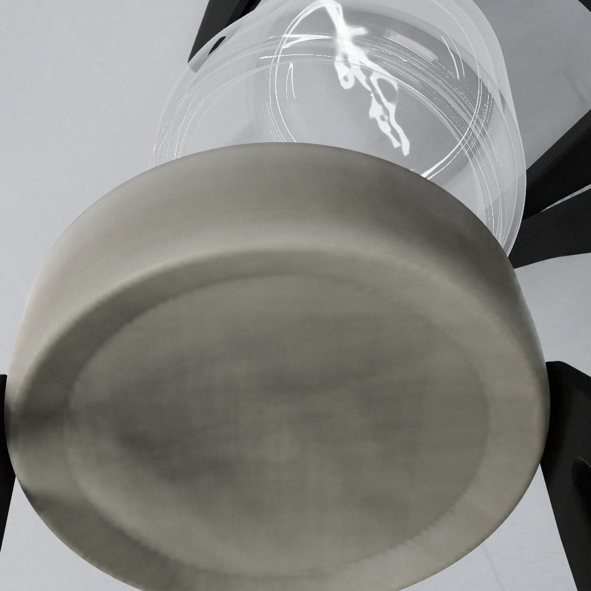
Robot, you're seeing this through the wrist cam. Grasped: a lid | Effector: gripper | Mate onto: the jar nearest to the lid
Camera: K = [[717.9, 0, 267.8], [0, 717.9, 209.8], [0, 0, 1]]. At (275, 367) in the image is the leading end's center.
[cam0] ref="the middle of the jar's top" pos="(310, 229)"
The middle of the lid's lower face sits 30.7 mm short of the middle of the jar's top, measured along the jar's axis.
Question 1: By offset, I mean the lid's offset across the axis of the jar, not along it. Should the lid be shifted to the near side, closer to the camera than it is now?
Yes
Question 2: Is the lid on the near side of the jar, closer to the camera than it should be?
No
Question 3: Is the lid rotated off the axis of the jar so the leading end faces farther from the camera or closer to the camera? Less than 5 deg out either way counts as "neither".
neither
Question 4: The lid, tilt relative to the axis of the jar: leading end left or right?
Left
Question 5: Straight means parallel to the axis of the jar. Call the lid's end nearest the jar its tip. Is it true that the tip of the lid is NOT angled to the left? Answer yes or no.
no
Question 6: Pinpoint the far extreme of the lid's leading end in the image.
(209, 520)
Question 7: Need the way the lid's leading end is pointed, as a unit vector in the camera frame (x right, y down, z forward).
[-0.02, -0.51, 0.86]
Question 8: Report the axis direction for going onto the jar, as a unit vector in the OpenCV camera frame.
[0.25, -0.41, 0.88]
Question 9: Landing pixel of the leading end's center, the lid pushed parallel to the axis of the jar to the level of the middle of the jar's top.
(310, 277)
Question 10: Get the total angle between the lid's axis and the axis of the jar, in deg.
16.4
